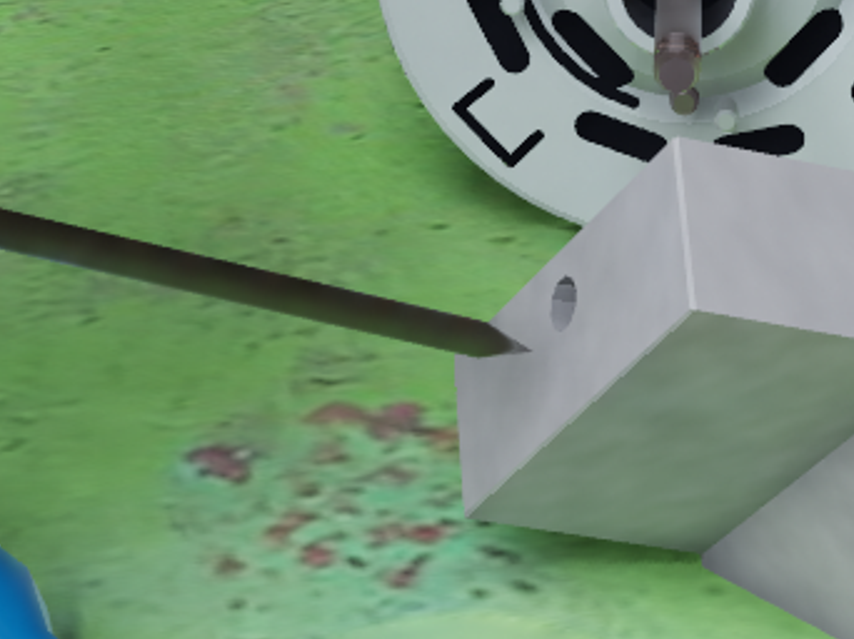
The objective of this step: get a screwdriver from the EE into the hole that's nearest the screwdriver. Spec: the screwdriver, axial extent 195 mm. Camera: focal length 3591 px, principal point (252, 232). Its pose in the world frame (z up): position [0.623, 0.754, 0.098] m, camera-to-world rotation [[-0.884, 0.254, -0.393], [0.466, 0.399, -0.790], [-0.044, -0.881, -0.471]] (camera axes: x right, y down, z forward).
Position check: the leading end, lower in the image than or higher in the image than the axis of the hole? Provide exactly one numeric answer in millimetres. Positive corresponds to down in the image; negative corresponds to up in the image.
+8.1

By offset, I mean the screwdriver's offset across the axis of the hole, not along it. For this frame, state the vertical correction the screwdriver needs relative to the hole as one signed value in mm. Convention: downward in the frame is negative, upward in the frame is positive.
+8.1 mm

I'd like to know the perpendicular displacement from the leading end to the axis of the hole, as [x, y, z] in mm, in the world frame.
[-3.5, -4.6, 6.2]

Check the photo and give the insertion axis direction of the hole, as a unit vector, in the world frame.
[-0.91, 0.22, -0.35]

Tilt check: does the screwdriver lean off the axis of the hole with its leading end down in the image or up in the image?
Down

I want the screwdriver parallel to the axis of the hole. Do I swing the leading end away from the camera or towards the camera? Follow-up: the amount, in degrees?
6 degrees towards

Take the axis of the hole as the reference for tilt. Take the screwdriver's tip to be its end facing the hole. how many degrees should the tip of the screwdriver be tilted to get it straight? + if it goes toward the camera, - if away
+6°

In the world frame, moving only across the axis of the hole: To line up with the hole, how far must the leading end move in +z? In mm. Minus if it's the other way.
+6.2

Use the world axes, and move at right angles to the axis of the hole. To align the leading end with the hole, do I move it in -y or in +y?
-y
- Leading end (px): (533, 351)
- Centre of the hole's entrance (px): (563, 303)
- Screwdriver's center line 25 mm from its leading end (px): (396, 320)
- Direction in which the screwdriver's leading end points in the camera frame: [0.87, 0.21, 0.45]
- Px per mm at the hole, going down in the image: 6.4
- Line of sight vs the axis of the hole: 64 degrees
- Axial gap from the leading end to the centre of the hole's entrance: 4.7 mm
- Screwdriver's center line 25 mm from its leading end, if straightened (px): (387, 326)
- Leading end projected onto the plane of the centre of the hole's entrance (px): (560, 356)
